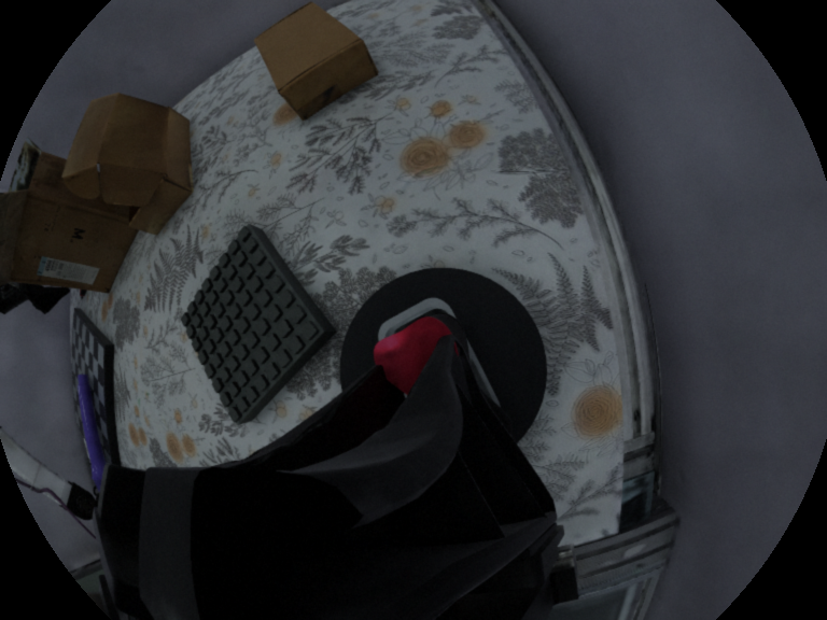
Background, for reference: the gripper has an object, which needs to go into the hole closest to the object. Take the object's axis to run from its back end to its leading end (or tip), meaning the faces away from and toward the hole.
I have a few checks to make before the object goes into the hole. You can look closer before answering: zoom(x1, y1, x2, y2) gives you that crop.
zoom(290, 240, 590, 540)
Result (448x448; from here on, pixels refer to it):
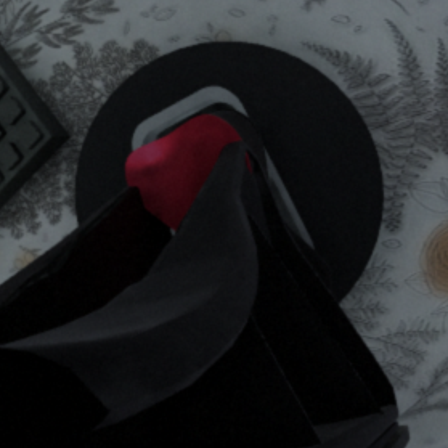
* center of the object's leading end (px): (238, 229)
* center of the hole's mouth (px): (222, 202)
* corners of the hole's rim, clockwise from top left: (132, 140), (226, 89), (314, 262), (216, 306)
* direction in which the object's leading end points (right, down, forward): [0.26, -0.02, 0.97]
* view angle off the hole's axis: 11 degrees
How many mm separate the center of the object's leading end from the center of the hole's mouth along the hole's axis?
Unclear when looking along the axis: roughly 22 to 41 mm. A side view would settle it.
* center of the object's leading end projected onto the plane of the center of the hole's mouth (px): (245, 214)
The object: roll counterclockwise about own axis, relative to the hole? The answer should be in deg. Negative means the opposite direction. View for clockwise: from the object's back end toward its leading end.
0
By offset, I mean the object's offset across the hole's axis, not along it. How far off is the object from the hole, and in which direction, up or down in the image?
4.8 mm down
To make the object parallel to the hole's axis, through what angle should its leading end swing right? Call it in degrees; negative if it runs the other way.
-3
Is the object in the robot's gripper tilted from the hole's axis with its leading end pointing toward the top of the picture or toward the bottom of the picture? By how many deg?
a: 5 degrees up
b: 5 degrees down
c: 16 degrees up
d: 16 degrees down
a
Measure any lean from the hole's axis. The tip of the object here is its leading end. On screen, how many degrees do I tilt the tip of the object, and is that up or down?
5°, down
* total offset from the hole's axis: 10.4 mm
